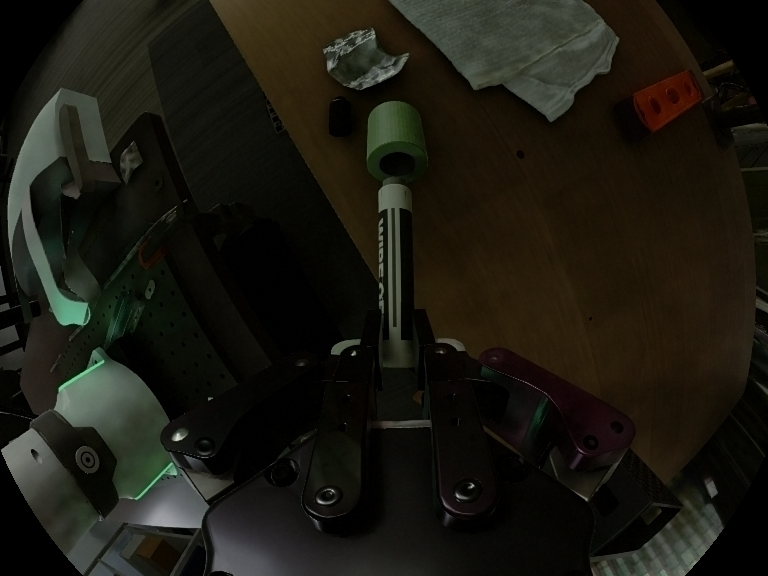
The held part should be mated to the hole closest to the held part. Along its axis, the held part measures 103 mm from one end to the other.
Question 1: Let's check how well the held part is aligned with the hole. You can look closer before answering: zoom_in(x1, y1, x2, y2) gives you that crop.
zoom_in(320, 130, 490, 300)
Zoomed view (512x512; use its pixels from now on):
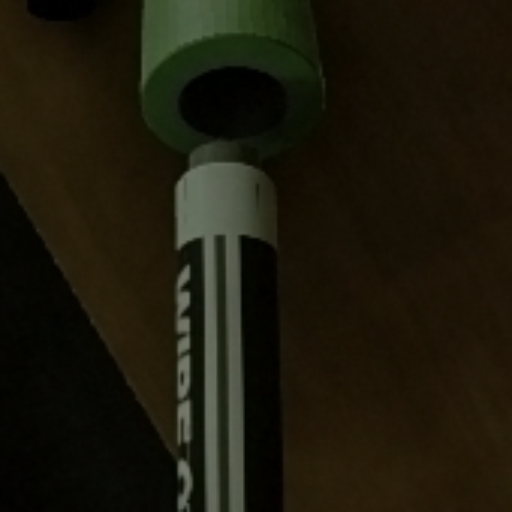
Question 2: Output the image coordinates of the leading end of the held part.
[224, 138]
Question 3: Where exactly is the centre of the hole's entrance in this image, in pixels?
[233, 104]
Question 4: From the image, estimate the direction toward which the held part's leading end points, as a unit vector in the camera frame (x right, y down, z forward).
[0.00, -0.99, 0.15]
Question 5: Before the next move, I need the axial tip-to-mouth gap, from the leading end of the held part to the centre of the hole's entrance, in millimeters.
6 mm
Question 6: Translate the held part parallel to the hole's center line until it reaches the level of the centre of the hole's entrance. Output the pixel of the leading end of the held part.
[223, 117]
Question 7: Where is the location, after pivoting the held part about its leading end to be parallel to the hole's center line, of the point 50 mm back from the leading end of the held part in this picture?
[236, 375]
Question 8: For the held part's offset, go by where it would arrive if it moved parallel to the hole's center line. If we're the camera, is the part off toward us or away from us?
away from us
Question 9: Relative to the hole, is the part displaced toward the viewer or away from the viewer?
Away from the viewer
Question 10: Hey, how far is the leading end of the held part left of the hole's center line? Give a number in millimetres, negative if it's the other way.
2
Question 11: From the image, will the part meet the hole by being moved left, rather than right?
No
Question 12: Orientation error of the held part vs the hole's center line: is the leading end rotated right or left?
Right
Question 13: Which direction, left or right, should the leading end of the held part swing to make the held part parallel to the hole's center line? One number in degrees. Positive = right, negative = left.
-2
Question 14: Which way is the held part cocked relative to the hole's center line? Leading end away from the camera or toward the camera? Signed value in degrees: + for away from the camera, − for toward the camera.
-13
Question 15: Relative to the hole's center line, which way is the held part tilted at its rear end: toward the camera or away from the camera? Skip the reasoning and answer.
Away
